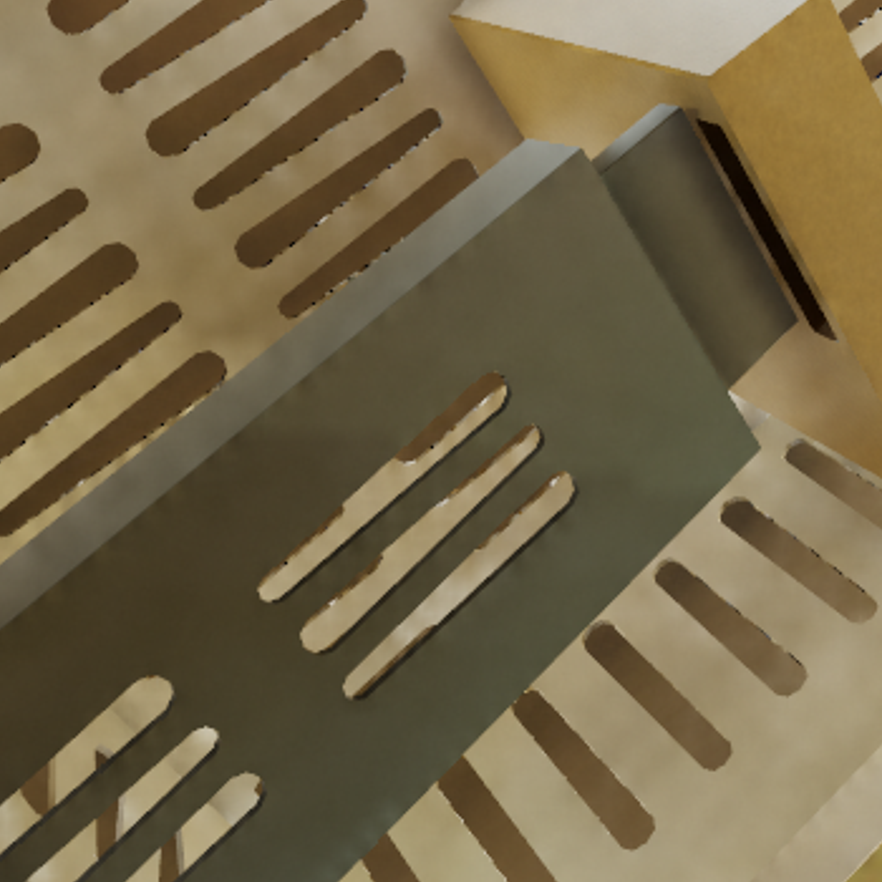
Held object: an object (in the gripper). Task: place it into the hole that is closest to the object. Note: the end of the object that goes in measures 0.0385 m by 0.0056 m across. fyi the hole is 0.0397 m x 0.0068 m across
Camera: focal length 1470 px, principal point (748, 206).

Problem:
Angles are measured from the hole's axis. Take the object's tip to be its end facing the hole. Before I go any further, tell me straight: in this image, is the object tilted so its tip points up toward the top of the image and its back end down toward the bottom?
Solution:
Yes
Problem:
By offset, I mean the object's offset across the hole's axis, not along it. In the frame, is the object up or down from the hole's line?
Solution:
It's up from the line in the frame.
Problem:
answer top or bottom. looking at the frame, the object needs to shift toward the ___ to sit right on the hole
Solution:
bottom
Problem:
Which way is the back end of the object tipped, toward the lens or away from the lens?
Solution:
Toward the lens
